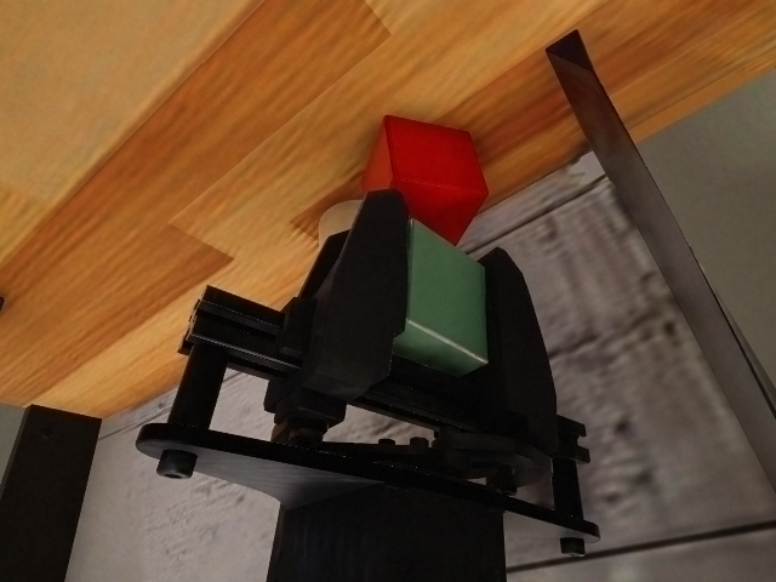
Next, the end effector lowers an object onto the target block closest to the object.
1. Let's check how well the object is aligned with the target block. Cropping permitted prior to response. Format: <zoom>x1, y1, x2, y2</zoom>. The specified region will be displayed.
<zoom>220, 110, 520, 410</zoom>
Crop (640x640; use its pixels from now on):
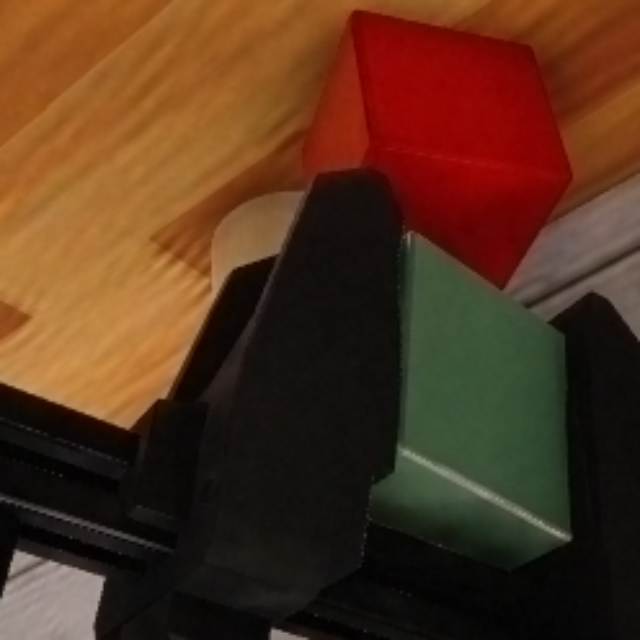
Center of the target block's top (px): (440, 237)
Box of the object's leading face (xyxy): [254, 225, 579, 424]
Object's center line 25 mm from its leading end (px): (405, 516)
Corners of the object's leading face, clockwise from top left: (254, 334), (412, 225), (579, 342), (416, 424)
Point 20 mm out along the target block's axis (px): (462, 347)
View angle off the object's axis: 53.4°
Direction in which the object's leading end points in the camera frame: [0.07, -0.83, 0.56]
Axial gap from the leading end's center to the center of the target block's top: 22.6 mm
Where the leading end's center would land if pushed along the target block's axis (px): (392, 209)
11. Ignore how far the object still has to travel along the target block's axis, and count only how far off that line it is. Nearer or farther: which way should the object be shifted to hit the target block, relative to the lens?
Farther
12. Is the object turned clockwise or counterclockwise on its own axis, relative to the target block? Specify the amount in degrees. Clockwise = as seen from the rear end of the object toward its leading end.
Clockwise, 24.2°
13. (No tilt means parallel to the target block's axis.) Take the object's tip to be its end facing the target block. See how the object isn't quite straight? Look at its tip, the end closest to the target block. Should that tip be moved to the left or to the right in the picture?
Left
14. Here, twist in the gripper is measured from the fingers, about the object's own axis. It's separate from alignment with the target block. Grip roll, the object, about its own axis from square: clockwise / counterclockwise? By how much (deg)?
Clockwise, 8.6°
